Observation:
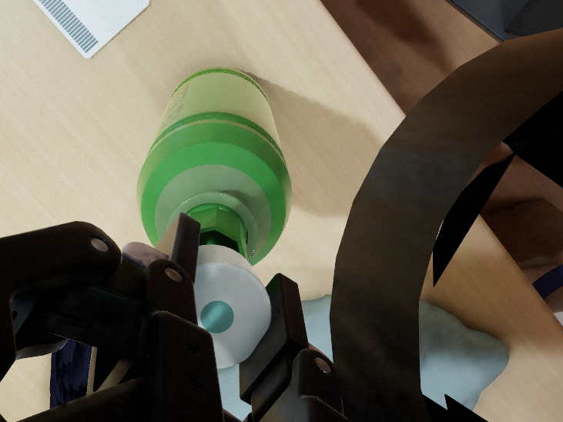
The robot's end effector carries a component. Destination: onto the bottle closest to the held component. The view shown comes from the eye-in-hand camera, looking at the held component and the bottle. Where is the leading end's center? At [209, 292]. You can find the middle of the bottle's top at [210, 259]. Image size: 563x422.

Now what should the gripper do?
Tilt the component's rear end 7 degrees left and 11 degrees away from the camera, pivoting on its leading end. Then push it straight on.
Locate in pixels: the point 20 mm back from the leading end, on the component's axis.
[216, 316]
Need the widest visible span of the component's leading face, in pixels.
101 px
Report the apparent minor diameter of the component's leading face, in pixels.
95 px
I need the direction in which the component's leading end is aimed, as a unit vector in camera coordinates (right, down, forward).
[-0.12, -0.13, 0.98]
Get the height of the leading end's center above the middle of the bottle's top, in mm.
22.7 mm
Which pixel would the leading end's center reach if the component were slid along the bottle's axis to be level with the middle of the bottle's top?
[210, 258]
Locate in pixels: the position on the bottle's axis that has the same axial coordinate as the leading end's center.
[208, 293]
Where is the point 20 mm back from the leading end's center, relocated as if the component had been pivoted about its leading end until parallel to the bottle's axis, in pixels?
[206, 329]
